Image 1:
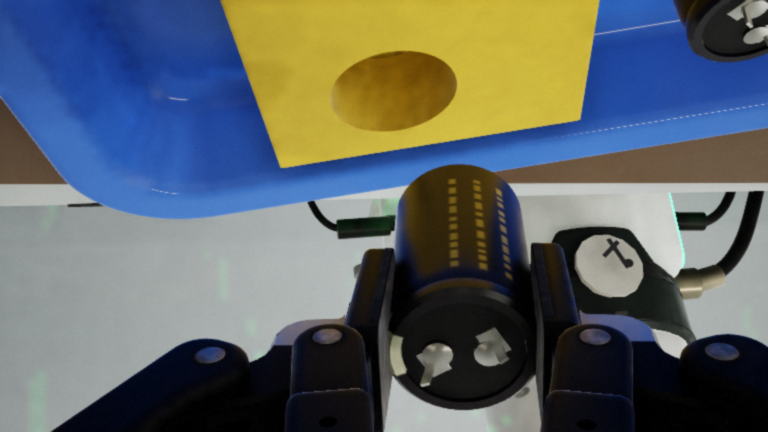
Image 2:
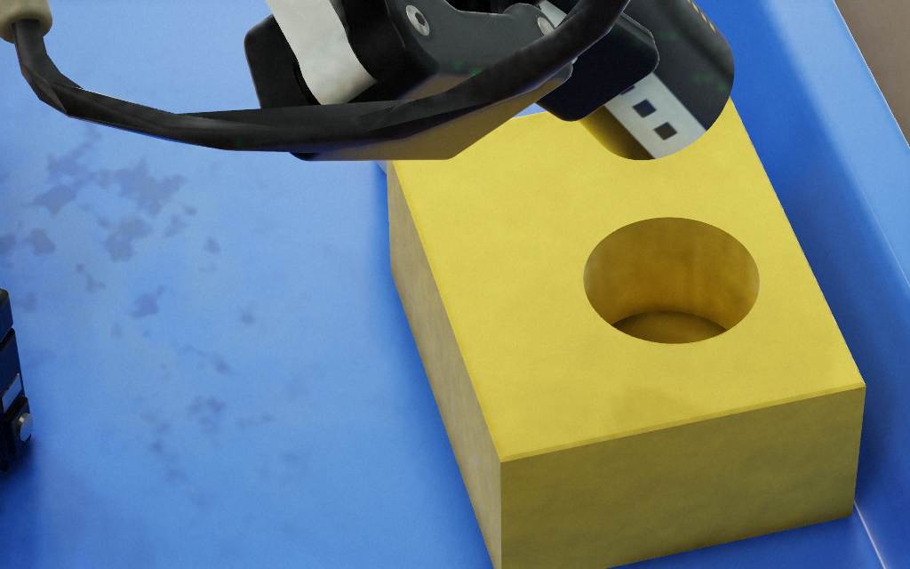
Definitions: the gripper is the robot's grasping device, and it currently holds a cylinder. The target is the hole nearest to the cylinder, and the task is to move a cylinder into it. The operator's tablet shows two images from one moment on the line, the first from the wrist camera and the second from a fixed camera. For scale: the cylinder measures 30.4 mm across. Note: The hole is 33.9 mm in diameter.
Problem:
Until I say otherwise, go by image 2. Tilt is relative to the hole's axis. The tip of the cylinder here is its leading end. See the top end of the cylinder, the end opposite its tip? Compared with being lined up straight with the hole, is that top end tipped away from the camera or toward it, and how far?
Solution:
Toward the camera, 17.6 degrees.

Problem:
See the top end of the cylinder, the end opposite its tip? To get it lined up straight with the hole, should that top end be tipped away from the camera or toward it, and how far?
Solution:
Away from the camera, 17.6 degrees.

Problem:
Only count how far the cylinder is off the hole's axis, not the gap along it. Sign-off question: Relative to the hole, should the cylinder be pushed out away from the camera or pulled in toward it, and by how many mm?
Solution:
In toward the camera, 9.9 mm

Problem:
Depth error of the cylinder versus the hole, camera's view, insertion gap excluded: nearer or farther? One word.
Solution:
farther

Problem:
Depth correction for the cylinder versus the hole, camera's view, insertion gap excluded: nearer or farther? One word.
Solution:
nearer

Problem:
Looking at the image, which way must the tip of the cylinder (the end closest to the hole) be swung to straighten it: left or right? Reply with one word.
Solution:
left

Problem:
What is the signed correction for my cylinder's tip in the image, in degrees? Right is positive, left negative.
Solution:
-26.1°

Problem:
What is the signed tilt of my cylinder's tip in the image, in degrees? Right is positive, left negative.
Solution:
26.1°

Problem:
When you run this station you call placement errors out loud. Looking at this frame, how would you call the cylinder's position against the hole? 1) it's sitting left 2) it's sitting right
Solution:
1

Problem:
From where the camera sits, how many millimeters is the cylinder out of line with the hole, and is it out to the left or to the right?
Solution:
3.3 mm, to the left
